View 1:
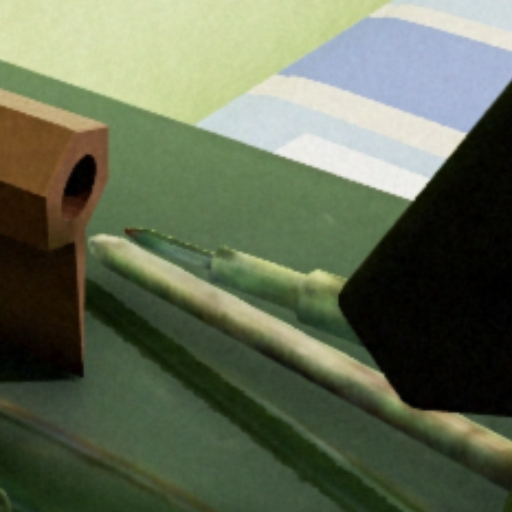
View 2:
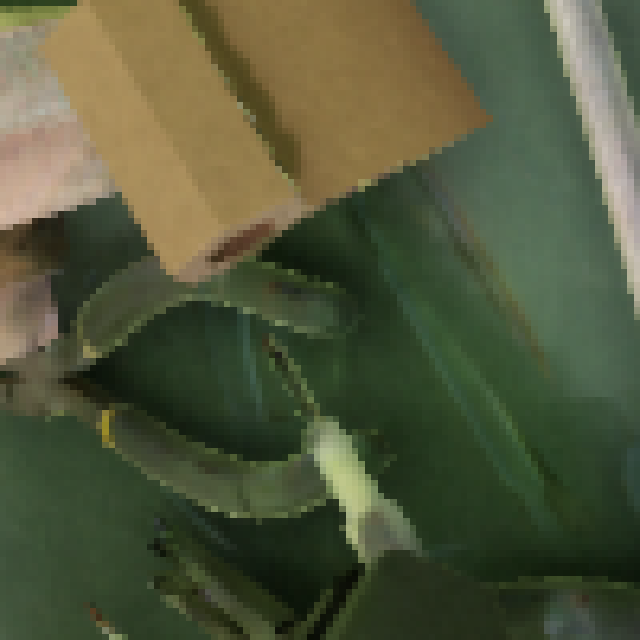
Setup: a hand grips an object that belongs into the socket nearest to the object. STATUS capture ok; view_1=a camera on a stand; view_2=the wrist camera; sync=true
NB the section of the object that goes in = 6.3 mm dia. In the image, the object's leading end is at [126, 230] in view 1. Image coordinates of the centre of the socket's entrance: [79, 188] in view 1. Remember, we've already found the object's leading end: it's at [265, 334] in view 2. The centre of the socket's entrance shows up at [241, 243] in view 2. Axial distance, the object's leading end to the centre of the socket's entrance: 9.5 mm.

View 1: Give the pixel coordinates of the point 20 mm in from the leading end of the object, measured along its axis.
[281, 286]

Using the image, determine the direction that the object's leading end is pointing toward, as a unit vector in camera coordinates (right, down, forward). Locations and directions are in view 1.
[-0.83, -0.29, 0.48]

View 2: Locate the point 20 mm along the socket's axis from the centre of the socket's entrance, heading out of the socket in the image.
[336, 397]

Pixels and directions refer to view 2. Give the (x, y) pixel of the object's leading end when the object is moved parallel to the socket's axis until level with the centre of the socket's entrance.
[222, 263]

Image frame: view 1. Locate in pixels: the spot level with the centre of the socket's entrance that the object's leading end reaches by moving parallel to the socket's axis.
[58, 205]

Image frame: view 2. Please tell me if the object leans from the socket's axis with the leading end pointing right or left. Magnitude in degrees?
right, 1.7°

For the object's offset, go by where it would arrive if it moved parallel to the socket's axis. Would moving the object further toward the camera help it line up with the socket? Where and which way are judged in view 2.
Yes
